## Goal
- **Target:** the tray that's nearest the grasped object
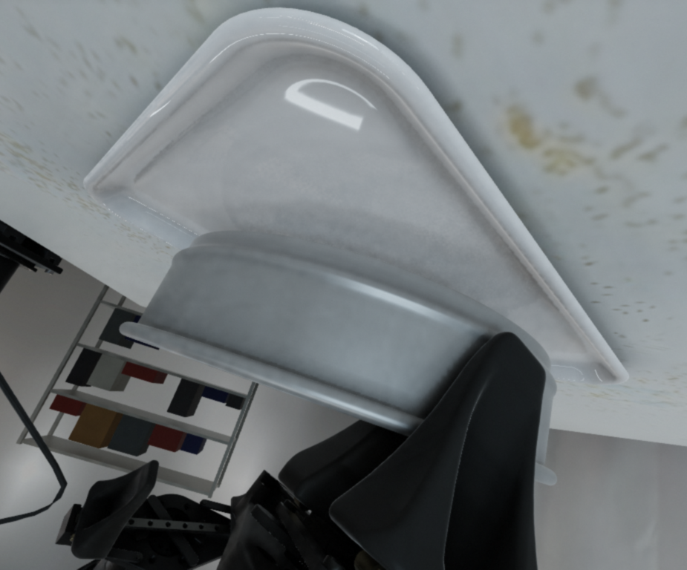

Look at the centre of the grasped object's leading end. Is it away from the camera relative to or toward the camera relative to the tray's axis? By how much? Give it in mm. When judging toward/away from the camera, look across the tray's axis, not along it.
Away, 11 mm
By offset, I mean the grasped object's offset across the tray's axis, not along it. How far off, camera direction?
11 mm too far from the camera.
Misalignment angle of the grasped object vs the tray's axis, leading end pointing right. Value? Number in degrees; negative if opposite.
+2
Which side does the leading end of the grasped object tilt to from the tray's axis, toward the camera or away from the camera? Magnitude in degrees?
0°
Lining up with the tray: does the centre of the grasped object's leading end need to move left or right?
Right
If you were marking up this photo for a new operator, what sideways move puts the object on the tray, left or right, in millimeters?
Right, 3 mm
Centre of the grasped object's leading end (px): [362, 322]
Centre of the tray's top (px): [375, 300]
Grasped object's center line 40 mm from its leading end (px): [338, 392]
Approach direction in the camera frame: [0.28, -0.90, 0.32]
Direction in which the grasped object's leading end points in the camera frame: [0.31, -0.90, 0.32]
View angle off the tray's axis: 73°
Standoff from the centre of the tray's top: 11 mm
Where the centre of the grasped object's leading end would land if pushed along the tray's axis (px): [368, 304]
